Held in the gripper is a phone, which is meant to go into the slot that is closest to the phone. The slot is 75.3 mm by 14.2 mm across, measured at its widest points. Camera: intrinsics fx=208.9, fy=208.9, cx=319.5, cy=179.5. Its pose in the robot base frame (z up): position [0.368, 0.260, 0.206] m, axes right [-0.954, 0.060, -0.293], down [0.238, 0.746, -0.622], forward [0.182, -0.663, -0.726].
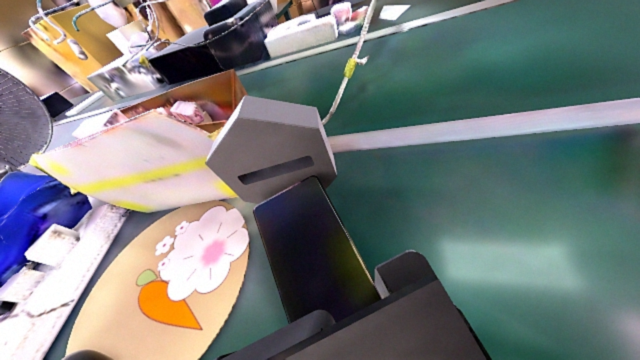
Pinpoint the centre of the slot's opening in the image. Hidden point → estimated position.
[275, 171]

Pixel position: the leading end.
[284, 191]

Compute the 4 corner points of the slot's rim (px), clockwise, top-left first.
[236, 176], [310, 154], [315, 165], [244, 185]

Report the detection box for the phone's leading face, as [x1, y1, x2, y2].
[252, 173, 315, 209]

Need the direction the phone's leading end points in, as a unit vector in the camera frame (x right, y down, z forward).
[-0.42, -0.78, 0.47]

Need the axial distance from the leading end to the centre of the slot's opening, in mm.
11.7

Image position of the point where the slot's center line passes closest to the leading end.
[274, 180]

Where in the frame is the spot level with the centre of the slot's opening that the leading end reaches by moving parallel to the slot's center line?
[285, 182]

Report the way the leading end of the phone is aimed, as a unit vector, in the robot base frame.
[0.30, -0.91, 0.27]

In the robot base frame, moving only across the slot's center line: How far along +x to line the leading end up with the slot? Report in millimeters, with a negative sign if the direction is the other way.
+1.6

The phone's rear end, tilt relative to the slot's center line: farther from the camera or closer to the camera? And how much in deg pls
7° farther

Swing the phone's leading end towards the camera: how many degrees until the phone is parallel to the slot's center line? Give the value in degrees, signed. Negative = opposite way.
-7

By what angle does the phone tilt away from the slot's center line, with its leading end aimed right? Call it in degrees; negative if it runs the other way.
-22

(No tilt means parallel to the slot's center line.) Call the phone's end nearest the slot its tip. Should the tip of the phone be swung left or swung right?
It should be swung right.

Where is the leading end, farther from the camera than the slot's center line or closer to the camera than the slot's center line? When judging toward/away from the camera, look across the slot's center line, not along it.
Farther

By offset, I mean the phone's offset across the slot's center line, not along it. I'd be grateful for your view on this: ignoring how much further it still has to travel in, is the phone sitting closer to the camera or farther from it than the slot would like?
farther

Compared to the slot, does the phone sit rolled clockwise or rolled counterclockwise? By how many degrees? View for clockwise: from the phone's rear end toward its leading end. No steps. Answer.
0°
